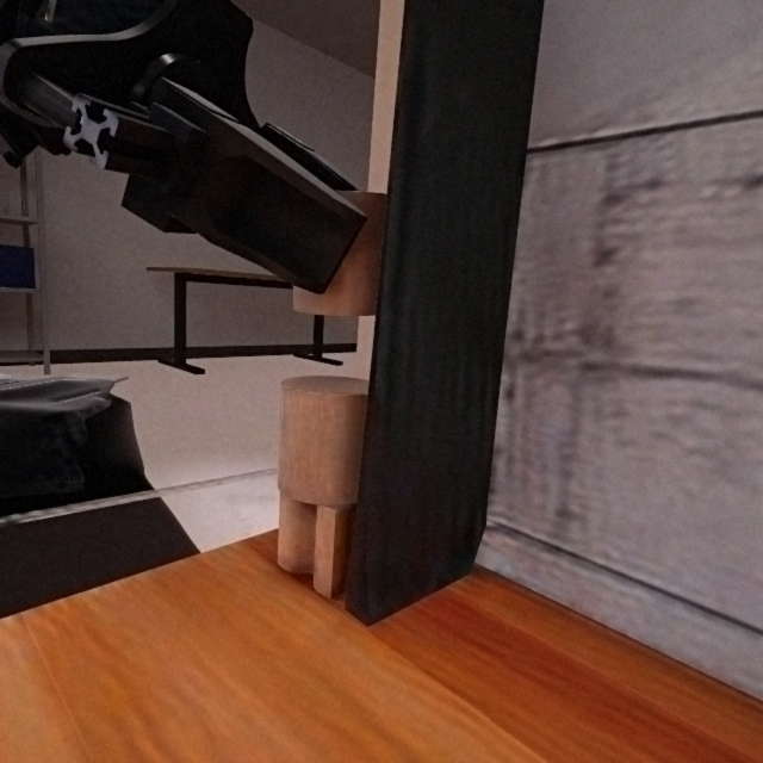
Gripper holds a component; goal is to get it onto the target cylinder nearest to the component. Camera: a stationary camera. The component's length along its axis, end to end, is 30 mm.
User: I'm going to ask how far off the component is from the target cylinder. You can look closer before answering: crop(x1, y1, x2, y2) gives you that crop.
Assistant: crop(180, 170, 460, 450)
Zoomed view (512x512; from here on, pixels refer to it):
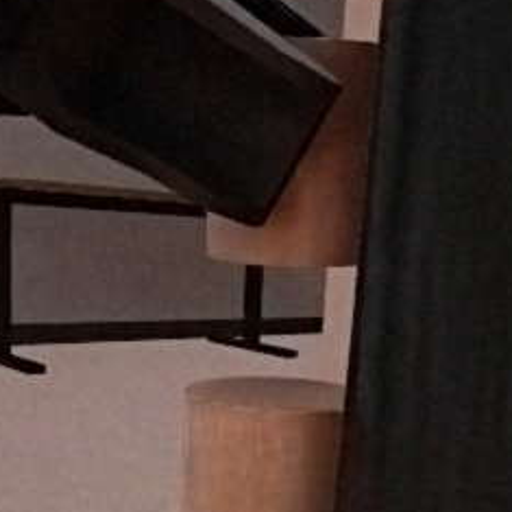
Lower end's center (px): (302, 254)
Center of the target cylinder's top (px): (281, 392)
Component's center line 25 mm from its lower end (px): (302, 82)
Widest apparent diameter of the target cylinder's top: 192 px
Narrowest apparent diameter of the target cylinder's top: 33 px
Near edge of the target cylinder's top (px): (279, 410)
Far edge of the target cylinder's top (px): (282, 376)
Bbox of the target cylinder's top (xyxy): [184, 376, 375, 411]
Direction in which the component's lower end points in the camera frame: [-0.02, 0.97, 0.26]
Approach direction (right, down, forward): [-0.07, 0.98, 0.16]
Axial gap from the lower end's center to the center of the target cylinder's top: 21 mm
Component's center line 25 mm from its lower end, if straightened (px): (311, 85)
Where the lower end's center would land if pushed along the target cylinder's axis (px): (294, 388)
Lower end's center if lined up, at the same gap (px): (288, 254)
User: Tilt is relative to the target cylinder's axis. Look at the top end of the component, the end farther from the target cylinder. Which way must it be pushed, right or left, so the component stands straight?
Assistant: Right
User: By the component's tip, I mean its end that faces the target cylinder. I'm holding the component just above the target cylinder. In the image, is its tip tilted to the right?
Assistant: Yes
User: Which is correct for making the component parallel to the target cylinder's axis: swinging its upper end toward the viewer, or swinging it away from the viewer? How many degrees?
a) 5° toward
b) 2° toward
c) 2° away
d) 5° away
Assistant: d
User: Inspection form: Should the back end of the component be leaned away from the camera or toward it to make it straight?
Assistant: The back end should be leaned 5° away from the camera.
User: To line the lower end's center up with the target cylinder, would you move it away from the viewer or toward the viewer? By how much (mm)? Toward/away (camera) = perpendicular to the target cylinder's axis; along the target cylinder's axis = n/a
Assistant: Toward, 4 mm
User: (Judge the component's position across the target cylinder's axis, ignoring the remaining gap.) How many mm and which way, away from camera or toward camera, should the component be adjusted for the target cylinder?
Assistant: 4 mm toward the camera.
